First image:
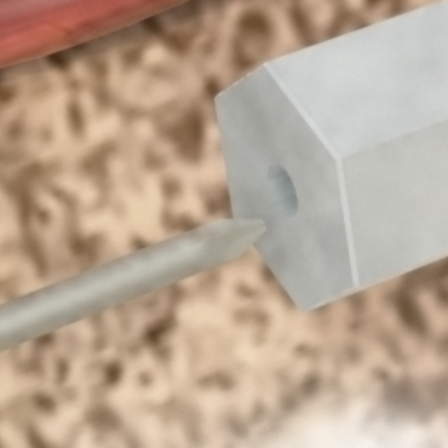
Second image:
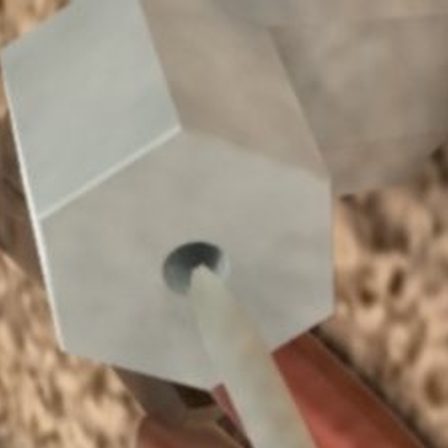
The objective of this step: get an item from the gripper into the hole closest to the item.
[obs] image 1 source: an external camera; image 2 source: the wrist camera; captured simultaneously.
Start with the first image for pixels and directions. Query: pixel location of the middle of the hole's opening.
[282, 190]

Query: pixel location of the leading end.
[264, 224]

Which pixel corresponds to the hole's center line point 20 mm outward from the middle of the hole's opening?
[133, 245]

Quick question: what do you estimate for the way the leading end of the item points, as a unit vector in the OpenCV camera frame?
[0.86, -0.35, 0.37]

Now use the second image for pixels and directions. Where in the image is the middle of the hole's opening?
[196, 269]

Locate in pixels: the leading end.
[199, 269]

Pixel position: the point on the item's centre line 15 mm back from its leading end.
[249, 373]

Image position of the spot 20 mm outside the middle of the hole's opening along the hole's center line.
[237, 402]

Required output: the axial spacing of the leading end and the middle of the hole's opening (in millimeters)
5

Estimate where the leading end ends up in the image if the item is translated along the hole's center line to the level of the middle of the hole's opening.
[190, 239]

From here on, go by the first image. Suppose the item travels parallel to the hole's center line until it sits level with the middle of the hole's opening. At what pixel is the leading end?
[299, 210]

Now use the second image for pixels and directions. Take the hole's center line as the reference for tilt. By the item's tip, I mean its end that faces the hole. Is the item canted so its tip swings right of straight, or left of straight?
Left

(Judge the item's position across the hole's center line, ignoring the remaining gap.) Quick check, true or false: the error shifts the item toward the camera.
True

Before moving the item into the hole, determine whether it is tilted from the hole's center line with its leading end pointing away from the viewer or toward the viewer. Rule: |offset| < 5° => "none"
none

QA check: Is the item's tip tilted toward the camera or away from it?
The tip is tilted 3.8° toward the camera.

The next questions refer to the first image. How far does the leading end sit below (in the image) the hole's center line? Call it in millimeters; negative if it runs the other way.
3

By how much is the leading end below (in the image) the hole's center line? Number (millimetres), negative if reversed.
3
